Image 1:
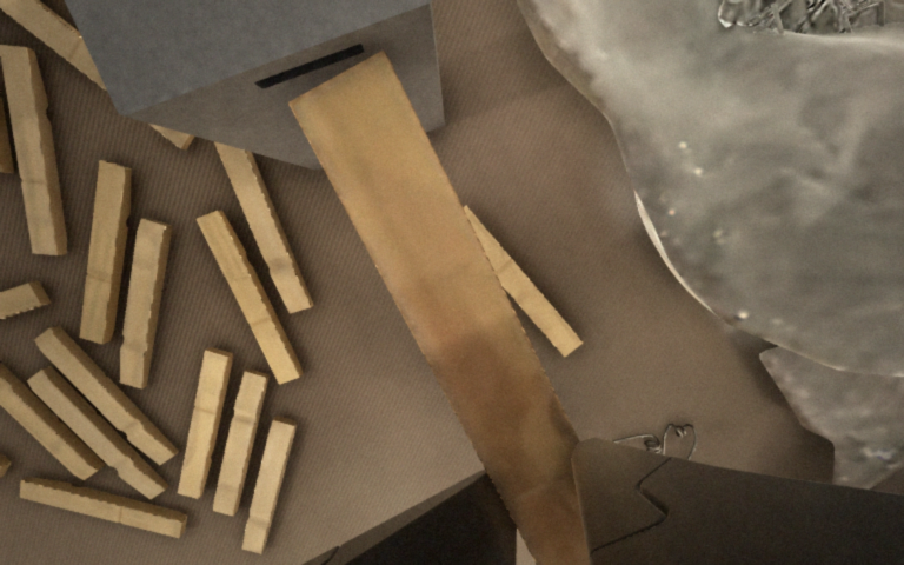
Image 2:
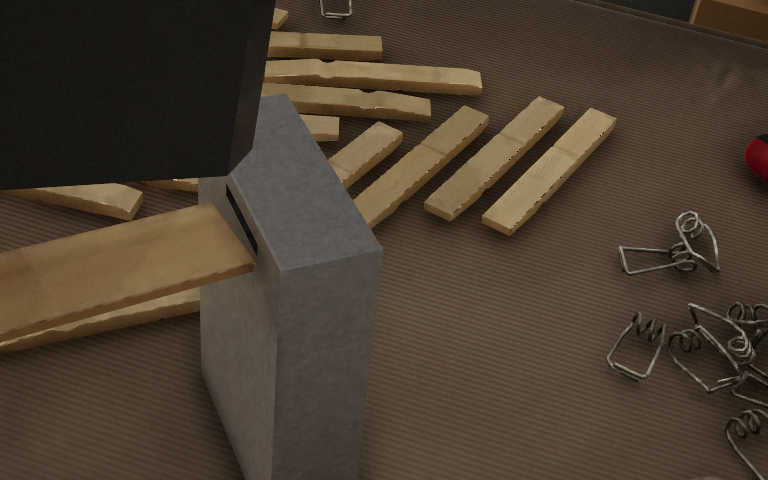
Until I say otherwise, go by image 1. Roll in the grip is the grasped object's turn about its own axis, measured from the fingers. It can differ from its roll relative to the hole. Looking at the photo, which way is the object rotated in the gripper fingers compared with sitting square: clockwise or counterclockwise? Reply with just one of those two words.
clockwise
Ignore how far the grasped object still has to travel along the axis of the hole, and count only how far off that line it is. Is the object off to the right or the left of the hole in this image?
The right
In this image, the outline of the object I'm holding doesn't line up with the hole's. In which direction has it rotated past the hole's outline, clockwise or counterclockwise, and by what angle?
Clockwise, 2.7°.
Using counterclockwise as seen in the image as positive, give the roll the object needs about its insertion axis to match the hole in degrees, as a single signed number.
2.7
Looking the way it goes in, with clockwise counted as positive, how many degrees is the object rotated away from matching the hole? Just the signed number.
+2.7
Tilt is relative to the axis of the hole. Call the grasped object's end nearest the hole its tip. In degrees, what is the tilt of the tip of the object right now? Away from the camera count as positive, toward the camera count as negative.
+6.4°
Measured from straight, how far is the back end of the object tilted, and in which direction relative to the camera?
6.4°, toward the camera
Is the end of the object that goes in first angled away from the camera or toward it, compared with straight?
away
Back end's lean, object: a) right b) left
a
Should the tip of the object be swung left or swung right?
It should be swung right.
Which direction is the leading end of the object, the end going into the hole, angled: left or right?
left
